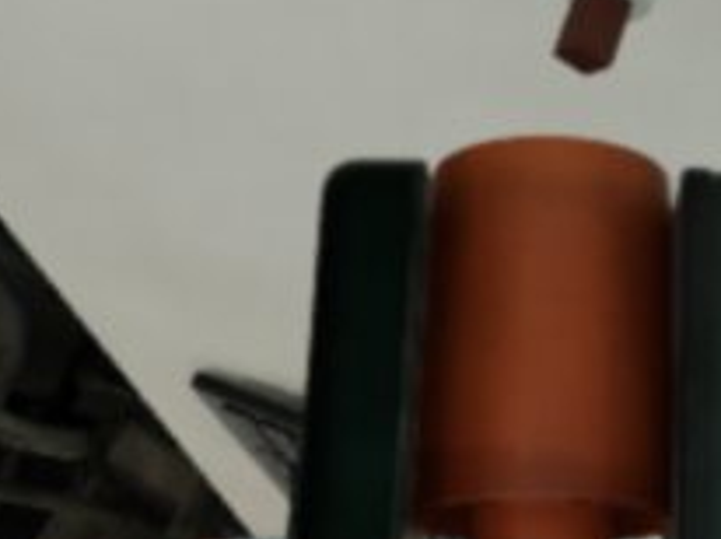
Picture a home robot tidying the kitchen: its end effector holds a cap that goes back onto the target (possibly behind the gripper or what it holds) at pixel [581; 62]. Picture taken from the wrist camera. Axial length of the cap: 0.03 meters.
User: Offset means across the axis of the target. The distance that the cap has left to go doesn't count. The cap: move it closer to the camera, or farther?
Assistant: Closer
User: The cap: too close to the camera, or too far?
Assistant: Too far
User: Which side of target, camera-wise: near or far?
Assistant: Far.
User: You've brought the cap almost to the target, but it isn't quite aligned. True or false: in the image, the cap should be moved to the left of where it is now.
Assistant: True
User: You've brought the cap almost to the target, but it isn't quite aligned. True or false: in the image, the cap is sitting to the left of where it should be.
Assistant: False
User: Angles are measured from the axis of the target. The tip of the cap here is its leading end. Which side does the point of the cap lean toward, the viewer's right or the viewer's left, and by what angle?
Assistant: The viewer's left, 16°
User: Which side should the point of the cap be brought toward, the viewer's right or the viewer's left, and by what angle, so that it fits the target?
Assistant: The viewer's right, 16°
